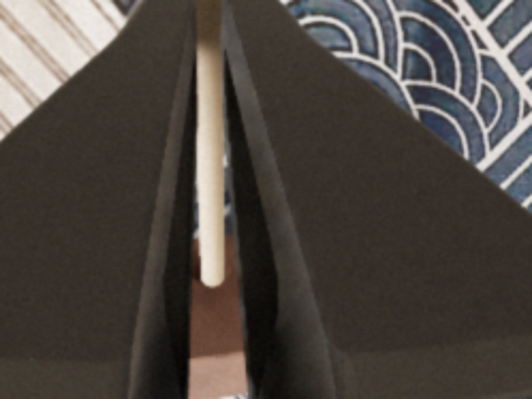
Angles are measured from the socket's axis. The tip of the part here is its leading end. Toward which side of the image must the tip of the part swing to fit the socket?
Left
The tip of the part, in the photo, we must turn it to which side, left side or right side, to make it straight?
left
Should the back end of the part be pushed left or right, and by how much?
Right, 9°
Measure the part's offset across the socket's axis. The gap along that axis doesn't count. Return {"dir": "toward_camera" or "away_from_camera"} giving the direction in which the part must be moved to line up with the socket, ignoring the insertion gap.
{"dir": "away_from_camera"}
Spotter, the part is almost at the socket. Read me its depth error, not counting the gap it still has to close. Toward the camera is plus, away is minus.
+6.9 mm
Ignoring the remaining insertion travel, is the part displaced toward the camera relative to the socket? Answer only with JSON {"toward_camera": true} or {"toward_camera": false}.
{"toward_camera": true}
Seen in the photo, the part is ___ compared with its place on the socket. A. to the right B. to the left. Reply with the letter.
A
